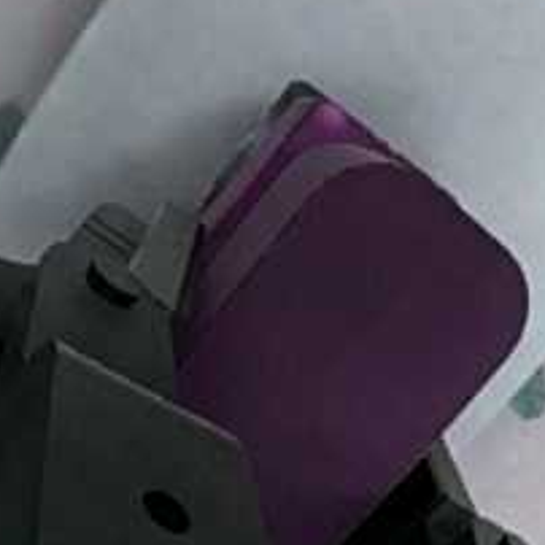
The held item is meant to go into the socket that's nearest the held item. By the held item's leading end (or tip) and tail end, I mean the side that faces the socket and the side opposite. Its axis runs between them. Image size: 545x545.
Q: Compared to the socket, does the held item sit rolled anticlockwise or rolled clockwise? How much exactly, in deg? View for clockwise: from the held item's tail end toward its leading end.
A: Clockwise, 1.8°
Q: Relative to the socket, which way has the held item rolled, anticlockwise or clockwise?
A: Clockwise
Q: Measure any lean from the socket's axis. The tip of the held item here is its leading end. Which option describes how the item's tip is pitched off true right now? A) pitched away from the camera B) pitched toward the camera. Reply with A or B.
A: A
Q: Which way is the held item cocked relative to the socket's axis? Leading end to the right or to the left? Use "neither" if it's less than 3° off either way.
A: Left
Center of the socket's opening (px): [260, 296]
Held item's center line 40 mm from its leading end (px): [284, 436]
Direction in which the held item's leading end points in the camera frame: [-0.13, -0.31, 0.94]
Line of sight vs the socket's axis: 18.1°
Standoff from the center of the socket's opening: 9 mm
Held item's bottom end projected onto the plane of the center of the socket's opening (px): [260, 299]
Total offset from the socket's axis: 1 mm
